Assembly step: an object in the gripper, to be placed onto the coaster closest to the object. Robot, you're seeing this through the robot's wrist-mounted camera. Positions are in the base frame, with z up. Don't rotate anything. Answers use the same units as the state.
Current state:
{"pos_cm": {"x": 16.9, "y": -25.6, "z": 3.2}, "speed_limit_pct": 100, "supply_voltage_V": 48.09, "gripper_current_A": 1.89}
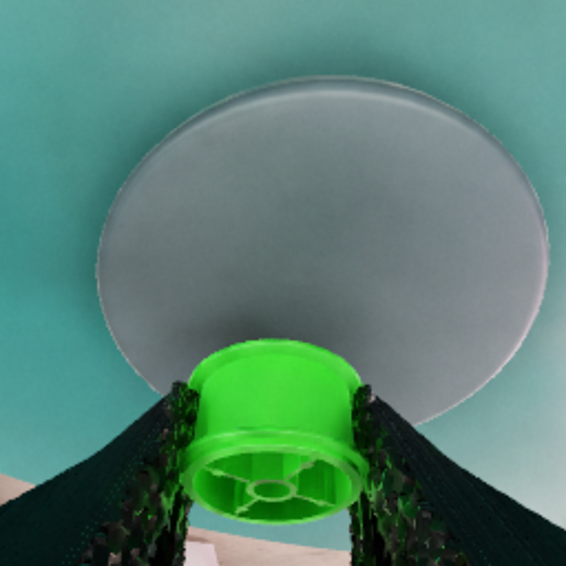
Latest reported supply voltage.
48.09 V
